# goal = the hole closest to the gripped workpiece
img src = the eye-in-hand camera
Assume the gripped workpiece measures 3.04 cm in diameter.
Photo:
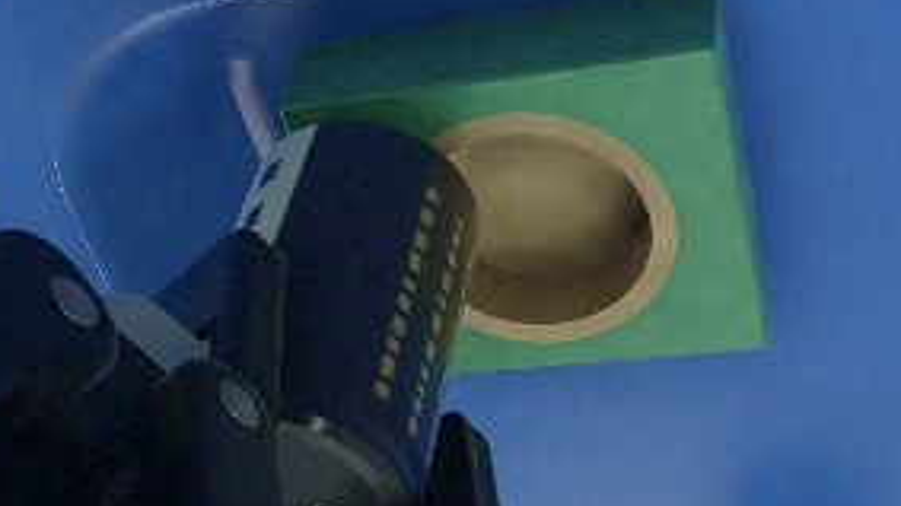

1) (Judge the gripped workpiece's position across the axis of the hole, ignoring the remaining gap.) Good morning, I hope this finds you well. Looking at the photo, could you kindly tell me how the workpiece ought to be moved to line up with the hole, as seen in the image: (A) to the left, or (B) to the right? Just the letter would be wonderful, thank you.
B
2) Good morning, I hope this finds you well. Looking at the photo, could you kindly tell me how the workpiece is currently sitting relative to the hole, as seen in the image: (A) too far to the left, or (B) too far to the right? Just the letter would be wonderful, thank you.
A
